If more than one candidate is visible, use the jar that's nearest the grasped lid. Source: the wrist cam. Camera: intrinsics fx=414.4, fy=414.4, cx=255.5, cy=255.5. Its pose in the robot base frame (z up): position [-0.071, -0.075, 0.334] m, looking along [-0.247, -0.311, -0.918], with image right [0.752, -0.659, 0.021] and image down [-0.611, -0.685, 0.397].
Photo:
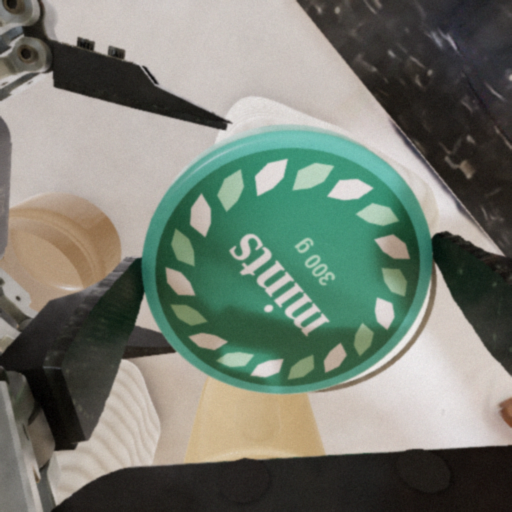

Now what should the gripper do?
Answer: Move the grasped lid 8 mm right and 21 mm farther from the camera. Then push it straight on.
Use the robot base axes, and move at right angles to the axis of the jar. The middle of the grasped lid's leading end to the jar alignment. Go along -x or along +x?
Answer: -x
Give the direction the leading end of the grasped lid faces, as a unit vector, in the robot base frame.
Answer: [0.00, 0.00, -1.00]
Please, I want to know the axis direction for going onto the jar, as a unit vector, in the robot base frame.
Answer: [0.00, 0.00, -1.00]
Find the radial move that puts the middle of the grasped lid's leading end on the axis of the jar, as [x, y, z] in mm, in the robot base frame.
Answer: [-1.7, -22.3, 0.0]
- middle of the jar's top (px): (318, 300)
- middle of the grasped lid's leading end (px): (284, 264)
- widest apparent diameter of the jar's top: 240 px
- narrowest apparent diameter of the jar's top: 206 px
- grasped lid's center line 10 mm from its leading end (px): (286, 278)
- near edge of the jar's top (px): (289, 187)
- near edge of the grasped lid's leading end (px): (246, 130)
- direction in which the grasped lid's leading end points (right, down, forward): [-0.01, -0.40, 0.92]
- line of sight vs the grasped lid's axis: 25 deg
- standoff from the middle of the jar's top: 8 mm
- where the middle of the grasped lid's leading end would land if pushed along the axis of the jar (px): (282, 255)
